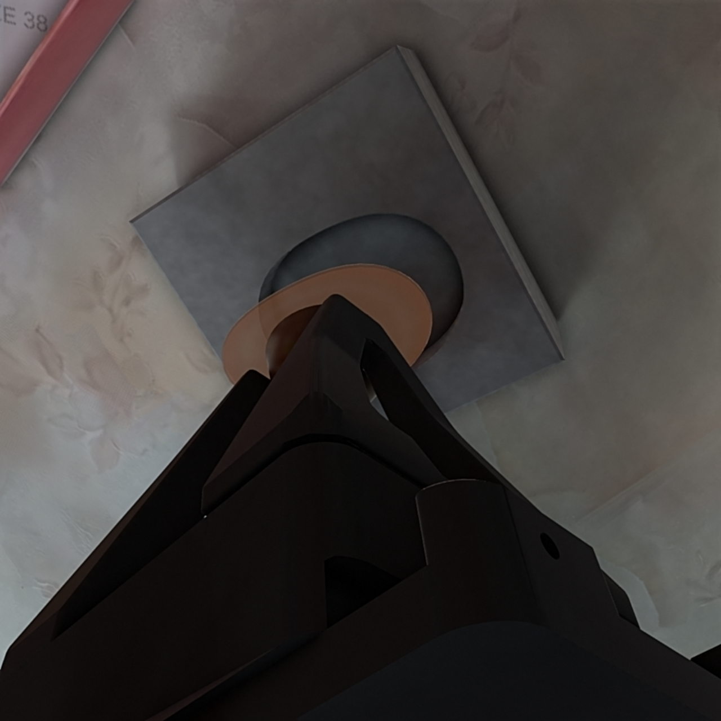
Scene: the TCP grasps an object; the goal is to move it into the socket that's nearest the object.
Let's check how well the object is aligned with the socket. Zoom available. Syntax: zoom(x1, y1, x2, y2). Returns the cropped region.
zoom(110, 130, 490, 510)
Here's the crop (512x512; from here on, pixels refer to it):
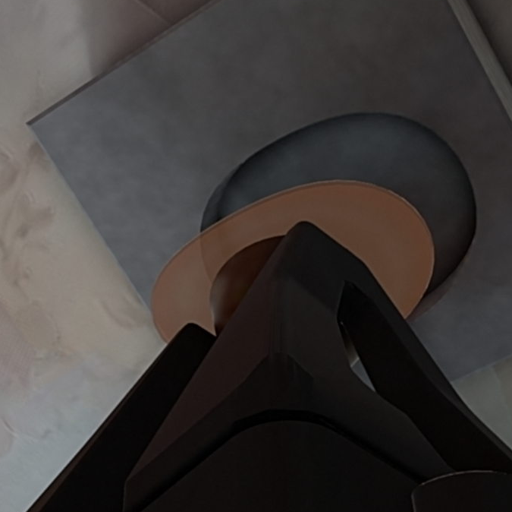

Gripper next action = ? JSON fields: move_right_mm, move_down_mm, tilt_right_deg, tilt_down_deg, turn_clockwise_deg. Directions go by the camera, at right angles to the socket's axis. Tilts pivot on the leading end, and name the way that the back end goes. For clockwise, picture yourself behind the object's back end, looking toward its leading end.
{"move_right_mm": 5.4, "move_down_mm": -6.6, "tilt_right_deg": -17, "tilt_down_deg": -22, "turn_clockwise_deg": 0}

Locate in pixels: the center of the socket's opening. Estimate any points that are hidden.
(334, 232)

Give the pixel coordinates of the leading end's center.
(292, 284)

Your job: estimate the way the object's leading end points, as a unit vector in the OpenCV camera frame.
[-0.12, -0.67, 0.73]

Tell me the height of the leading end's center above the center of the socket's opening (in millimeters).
10

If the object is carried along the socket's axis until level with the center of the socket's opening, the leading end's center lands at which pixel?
(304, 266)

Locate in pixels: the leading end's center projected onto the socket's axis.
(322, 248)
